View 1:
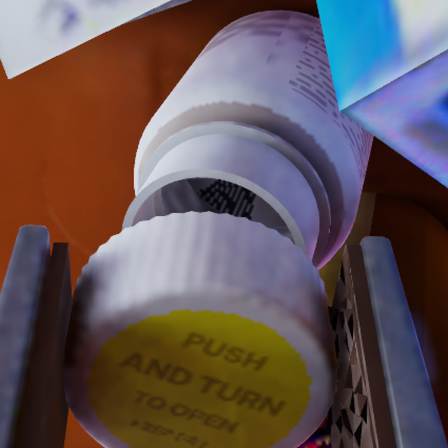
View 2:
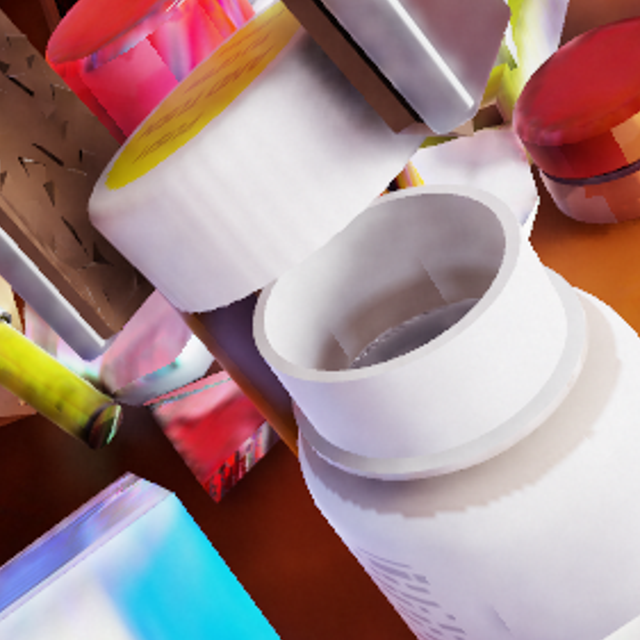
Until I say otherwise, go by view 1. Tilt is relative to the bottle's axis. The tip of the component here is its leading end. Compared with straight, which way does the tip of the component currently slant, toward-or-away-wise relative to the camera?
Toward the camera

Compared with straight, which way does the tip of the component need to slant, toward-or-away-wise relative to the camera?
Away from the camera

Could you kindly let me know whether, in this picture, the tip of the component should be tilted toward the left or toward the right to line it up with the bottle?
The tip should be tilted toward the right.

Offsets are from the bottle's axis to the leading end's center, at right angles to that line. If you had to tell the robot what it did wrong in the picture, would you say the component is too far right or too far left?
I'd say it's too far right.

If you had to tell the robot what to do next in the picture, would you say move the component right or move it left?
I'd say move it left.
